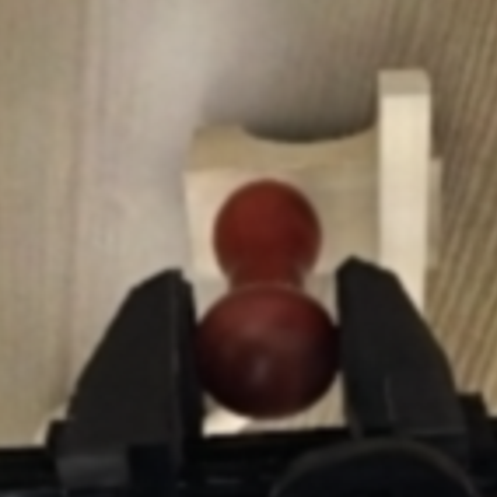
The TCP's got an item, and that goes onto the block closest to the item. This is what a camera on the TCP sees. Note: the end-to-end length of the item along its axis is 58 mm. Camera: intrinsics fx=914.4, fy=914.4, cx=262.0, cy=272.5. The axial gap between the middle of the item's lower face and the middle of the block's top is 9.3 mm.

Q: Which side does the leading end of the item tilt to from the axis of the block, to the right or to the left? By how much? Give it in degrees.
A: 1° left
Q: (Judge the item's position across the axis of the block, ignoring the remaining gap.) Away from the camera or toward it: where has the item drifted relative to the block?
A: Toward it
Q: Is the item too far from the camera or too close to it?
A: Too close to the camera, by 5.2 mm.
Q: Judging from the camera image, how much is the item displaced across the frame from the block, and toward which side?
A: 3.3 mm toward the left
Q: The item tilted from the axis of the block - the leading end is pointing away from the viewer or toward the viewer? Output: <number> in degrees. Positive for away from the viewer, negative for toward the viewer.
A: -4
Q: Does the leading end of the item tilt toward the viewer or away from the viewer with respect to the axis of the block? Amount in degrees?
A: 4° toward
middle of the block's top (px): (281,223)
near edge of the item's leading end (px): (268,177)
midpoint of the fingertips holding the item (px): (266,307)
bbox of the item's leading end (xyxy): [217, 177, 317, 263]
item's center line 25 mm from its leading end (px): (267,283)
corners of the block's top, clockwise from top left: (181,171), (374,161), (375,272), (195,280)
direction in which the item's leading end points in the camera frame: [0.01, -0.56, 0.83]
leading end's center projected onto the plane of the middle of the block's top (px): (268,203)
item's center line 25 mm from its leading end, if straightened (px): (264,276)
